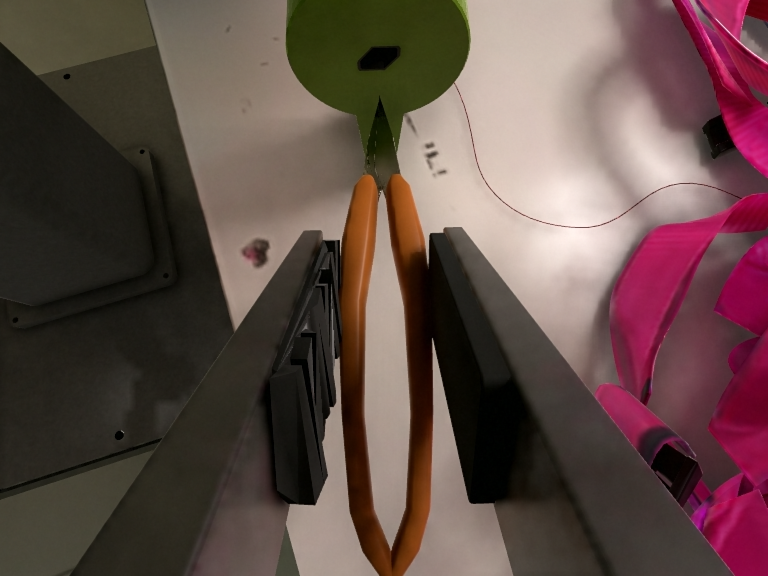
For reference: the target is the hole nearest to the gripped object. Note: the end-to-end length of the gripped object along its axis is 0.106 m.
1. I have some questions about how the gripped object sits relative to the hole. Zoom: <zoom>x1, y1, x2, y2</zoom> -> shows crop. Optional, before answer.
<zoom>250, 0, 460, 210</zoom>
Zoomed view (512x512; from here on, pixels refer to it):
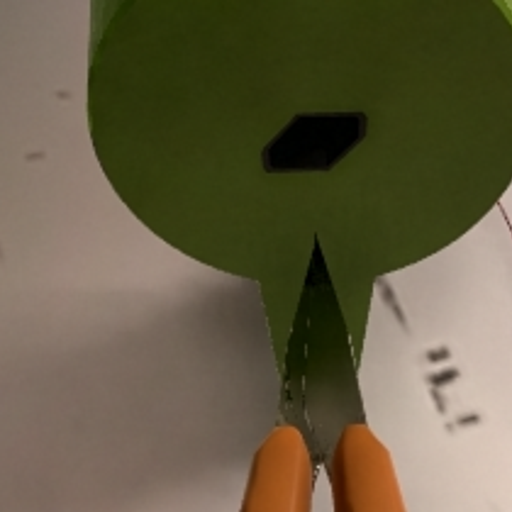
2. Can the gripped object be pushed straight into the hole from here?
Not yet. Swing the gripped object's tail end 7° away from the viewer, pivoting on its leading end. Move the gripped object 8.1 mm toward the viewer. Then push it straight in.
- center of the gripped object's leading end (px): (315,239)
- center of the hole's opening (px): (313,143)
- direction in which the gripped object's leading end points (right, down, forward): [-0.03, -0.93, 0.37]
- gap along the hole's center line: 4.8 mm
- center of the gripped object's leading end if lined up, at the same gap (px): (314,182)
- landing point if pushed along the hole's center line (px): (314,202)
